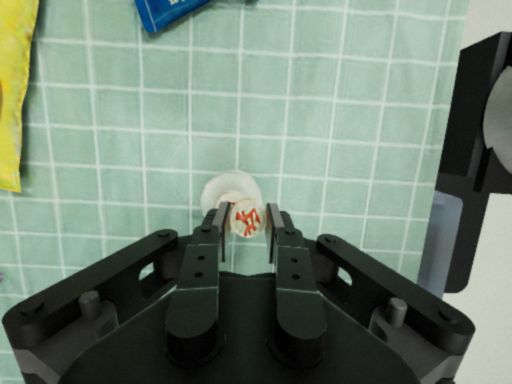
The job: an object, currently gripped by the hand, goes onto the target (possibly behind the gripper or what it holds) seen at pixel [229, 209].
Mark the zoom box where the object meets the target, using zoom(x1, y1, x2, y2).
zoom(180, 140, 300, 260)
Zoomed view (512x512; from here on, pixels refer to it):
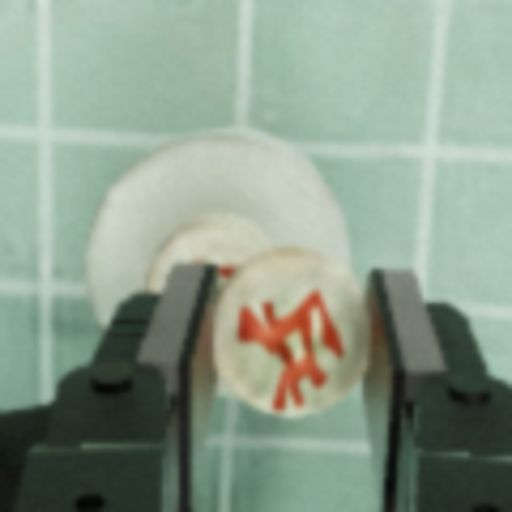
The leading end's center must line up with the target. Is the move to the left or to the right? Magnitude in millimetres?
14.7 mm left
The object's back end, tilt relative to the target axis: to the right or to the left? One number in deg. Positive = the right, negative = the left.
+1
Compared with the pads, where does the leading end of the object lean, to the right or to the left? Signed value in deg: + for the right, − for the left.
0
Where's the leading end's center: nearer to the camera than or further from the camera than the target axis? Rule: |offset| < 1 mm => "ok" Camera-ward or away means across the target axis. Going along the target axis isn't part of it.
Nearer
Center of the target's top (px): [210, 294]
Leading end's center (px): [292, 321]
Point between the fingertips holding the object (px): [292, 342]
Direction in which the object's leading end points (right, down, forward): [-0.03, -0.16, 0.99]
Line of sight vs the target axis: 16°
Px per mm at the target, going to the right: 5.4
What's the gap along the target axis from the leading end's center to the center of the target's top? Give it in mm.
Unclear from this far: probably 22 to 42 mm. A closer look would help.
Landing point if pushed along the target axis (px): [296, 278]
